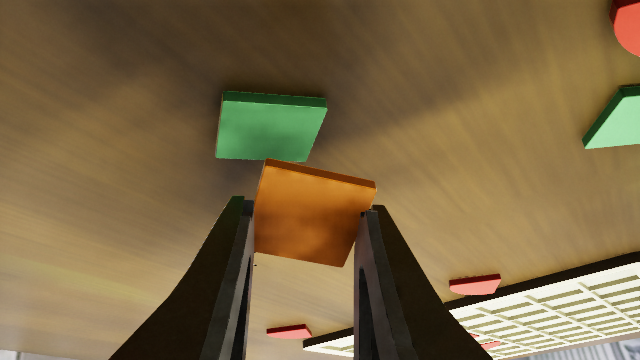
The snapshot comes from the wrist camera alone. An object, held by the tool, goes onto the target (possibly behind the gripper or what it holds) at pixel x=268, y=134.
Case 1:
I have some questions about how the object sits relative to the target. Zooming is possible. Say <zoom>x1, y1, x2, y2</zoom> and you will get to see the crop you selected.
<zoom>170, 0, 440, 270</zoom>
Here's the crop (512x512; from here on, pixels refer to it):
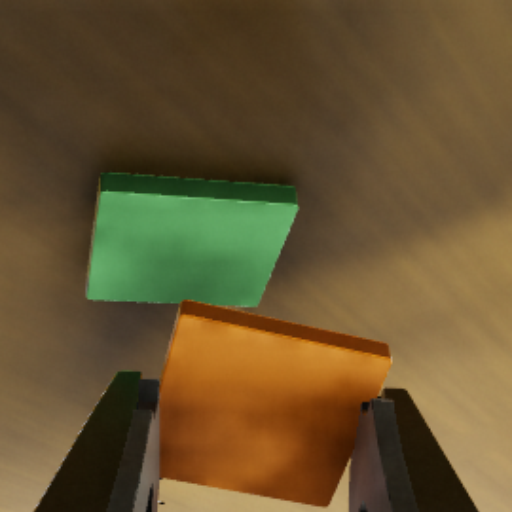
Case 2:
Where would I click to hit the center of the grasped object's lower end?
(259, 401)
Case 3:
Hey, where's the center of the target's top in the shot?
(187, 255)
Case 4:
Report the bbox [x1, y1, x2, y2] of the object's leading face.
[138, 297, 390, 490]
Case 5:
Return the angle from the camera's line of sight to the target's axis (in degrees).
56.2°
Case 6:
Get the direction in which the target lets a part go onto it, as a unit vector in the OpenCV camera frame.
[-0.09, -0.87, 0.48]
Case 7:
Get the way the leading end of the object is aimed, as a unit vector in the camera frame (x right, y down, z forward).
[-0.03, -0.60, 0.80]
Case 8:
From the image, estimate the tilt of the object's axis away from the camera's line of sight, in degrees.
40.0°
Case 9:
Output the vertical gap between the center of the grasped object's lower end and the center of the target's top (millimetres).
23.1 mm
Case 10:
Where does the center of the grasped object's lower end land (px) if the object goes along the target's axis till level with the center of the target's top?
(245, 243)
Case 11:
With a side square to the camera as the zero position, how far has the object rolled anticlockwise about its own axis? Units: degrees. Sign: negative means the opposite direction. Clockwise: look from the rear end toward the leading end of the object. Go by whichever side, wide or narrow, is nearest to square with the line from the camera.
-16.0
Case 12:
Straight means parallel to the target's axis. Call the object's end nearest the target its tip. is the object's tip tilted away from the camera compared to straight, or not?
yes
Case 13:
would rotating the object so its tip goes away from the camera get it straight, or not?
no
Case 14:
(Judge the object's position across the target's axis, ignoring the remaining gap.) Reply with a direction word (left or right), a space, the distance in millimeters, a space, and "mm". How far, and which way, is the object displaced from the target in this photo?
right 7.8 mm
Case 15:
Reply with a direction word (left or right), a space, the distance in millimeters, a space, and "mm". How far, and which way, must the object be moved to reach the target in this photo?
left 7.8 mm
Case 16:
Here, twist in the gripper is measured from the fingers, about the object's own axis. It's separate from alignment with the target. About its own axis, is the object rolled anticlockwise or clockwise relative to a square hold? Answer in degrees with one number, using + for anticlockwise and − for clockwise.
-11.7
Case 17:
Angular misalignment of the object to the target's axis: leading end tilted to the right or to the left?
right
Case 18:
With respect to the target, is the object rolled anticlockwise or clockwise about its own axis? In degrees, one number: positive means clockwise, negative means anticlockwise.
+3.9
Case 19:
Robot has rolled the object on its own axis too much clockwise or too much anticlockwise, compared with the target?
clockwise
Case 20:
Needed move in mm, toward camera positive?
-2.1 mm
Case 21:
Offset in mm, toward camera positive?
2.1 mm
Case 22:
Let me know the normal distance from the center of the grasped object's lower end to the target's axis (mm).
8.0 mm
